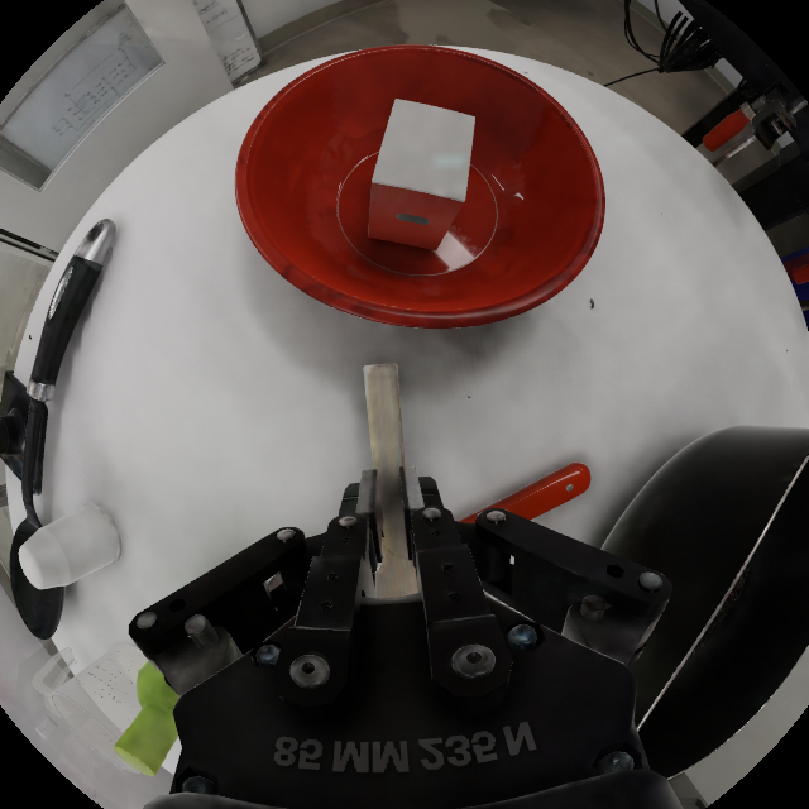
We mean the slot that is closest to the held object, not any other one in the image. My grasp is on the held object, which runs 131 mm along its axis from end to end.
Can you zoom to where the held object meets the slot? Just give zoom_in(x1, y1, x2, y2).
zoom_in(190, 90, 550, 450)
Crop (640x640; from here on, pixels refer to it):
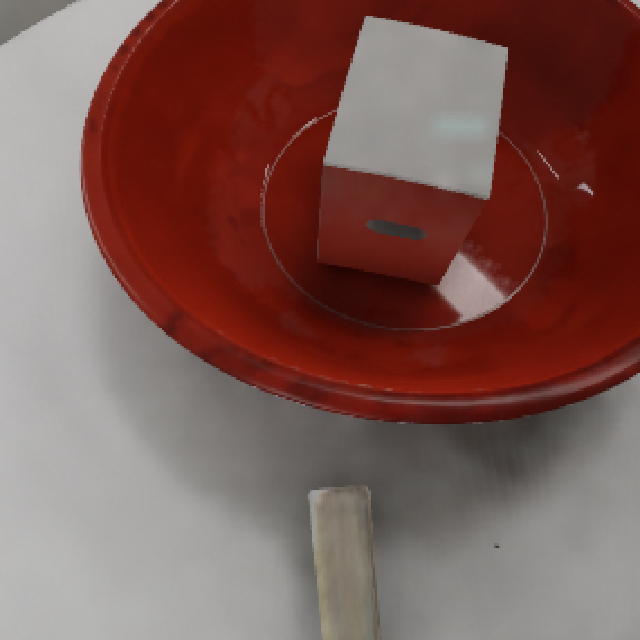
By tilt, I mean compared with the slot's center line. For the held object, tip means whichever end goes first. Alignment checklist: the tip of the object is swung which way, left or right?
left
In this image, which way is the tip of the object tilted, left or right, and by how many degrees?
Left, 14 degrees
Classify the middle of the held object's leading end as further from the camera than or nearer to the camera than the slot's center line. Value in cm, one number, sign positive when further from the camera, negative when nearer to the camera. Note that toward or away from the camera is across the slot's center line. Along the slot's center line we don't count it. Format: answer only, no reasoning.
0.17
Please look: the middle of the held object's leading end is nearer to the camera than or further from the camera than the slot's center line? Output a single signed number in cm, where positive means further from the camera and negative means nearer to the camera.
0.17
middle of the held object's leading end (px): [338, 487]
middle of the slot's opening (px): [396, 229]
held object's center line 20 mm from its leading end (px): [346, 575]
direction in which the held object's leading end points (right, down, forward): [-0.09, -1.00, -0.04]
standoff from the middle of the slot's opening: 6.57 cm
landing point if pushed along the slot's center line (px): [385, 231]
